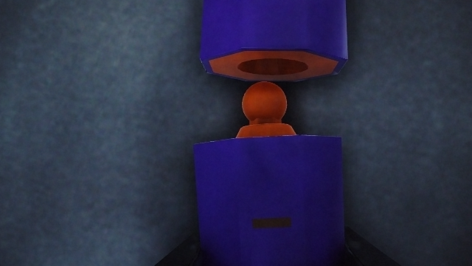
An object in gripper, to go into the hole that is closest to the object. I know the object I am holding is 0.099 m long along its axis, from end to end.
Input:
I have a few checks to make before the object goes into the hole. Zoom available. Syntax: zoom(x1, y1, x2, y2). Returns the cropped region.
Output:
zoom(130, 16, 380, 266)
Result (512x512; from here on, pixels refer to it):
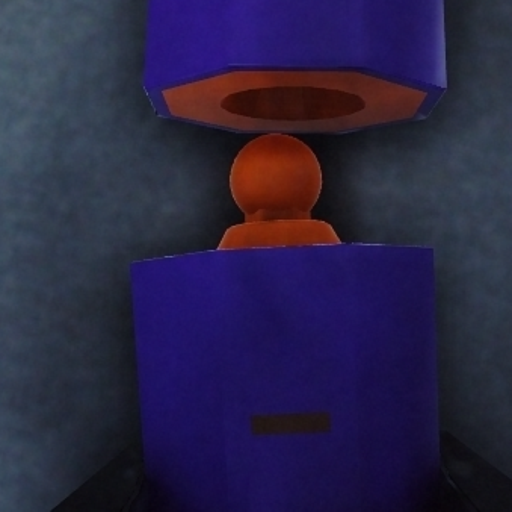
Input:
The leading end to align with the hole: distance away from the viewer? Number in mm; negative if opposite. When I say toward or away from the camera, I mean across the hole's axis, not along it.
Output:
-2
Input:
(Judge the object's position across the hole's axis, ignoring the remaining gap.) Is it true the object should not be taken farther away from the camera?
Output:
Yes
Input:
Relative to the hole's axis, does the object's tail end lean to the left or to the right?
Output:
Right
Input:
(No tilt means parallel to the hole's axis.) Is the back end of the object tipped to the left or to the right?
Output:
right
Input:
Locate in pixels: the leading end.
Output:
[273, 134]
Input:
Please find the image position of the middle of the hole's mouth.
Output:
[292, 103]
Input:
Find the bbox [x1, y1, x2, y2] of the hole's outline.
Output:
[223, 87, 362, 118]
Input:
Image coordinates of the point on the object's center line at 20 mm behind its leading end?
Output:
[282, 301]
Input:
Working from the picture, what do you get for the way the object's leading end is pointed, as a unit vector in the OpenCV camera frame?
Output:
[-0.05, -0.99, 0.10]
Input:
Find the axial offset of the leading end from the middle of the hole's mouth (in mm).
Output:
3
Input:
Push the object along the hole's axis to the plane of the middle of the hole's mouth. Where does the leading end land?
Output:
[273, 106]
